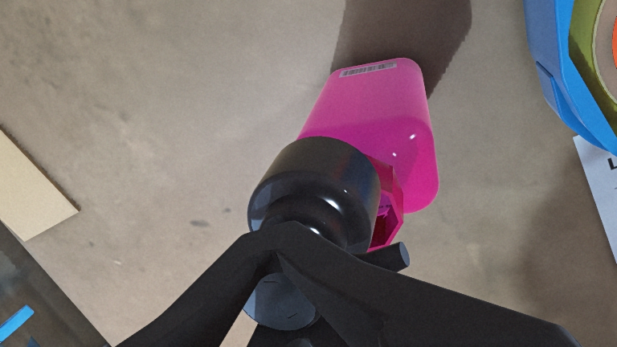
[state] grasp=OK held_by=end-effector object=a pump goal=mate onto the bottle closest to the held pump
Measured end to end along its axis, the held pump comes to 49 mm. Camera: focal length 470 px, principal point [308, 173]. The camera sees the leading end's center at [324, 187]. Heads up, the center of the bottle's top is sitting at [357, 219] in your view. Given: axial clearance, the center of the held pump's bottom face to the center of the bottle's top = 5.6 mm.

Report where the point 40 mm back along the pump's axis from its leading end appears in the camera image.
[287, 273]
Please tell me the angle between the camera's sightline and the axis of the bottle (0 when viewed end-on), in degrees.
33°
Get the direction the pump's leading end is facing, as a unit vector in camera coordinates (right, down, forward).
[0.25, -0.49, 0.84]
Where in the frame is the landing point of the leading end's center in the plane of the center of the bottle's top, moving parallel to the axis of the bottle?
[326, 179]
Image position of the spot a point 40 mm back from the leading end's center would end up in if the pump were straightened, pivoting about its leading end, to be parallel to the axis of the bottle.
[300, 270]
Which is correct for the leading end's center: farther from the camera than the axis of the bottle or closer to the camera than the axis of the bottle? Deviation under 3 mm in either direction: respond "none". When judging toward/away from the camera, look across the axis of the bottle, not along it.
Closer
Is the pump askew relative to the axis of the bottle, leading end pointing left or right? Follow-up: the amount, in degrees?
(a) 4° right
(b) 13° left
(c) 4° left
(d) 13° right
a
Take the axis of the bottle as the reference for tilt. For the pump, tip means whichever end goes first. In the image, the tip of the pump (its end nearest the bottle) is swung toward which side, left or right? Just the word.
right
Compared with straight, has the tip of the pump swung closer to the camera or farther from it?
closer
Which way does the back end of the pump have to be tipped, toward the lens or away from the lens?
Toward the lens
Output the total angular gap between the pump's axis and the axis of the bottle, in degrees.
5°
